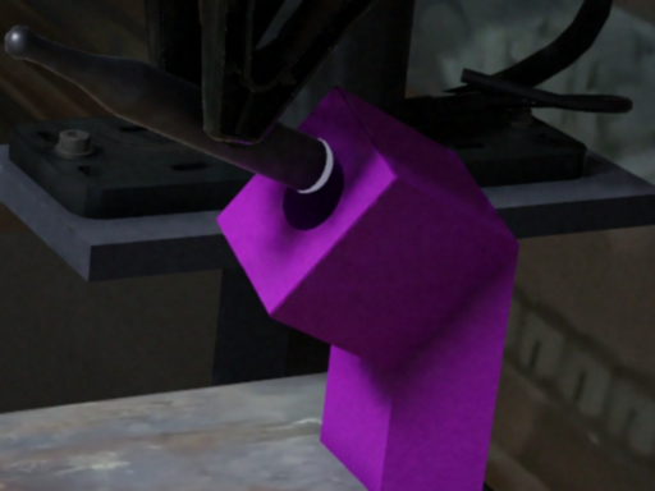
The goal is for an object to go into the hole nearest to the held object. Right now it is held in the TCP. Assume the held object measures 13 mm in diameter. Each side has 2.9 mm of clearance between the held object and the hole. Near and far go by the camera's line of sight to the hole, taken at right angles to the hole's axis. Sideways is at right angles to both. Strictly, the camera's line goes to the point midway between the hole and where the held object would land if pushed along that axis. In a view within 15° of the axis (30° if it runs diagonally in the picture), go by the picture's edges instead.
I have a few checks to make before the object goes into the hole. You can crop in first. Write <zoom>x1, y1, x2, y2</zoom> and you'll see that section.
<zoom>170, 40, 430, 300</zoom>
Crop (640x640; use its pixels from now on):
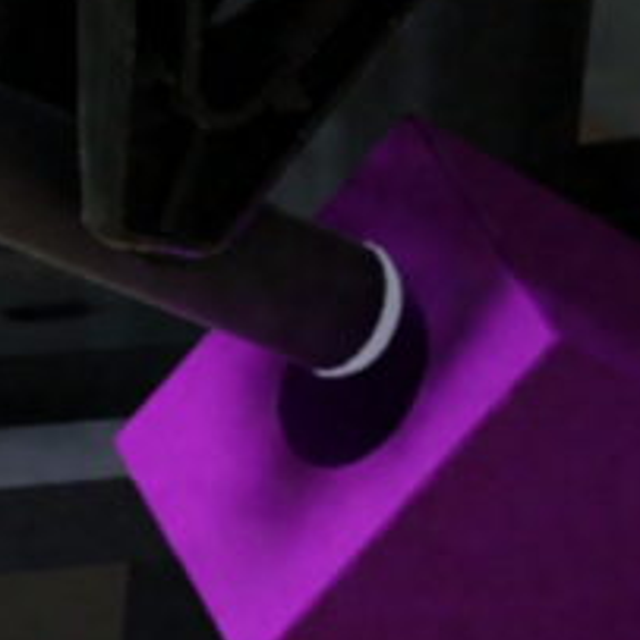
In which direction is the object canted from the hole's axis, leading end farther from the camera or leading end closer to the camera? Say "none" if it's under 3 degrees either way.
none
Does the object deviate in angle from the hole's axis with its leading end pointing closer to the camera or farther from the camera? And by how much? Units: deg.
1 degree closer
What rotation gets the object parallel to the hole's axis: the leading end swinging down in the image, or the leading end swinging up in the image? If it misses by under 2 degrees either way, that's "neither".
down
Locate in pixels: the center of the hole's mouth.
(352, 373)
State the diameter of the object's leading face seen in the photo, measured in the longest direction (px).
129
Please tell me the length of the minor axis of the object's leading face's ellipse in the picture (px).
83
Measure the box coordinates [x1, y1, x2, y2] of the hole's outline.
[278, 280, 428, 468]
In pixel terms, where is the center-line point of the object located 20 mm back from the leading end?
(209, 251)
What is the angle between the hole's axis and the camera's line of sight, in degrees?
48
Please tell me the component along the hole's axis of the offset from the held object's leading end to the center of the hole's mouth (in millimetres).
1.3
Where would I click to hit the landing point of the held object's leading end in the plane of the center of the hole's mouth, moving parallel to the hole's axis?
(374, 322)
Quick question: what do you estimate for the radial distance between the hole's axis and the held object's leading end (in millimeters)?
5.3
